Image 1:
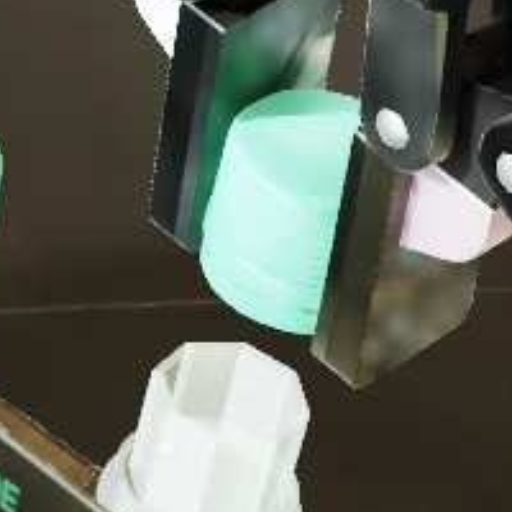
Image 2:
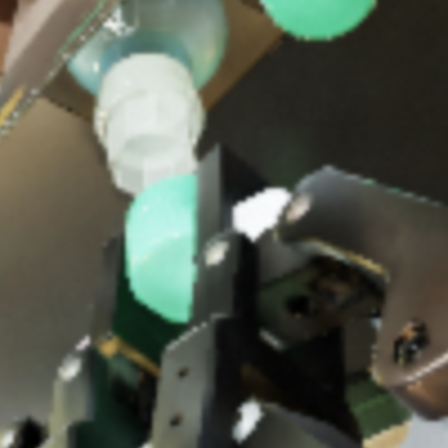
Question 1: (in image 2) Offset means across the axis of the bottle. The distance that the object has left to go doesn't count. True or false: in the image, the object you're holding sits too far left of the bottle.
False
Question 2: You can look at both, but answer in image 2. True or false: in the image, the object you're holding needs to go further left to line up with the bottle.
True
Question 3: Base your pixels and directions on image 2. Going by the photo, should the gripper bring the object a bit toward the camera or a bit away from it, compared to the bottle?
A bit toward the camera, 5.5 mm.
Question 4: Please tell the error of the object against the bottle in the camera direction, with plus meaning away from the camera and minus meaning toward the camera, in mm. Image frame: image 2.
+5.5 mm
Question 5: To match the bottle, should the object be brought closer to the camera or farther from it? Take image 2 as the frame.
Closer
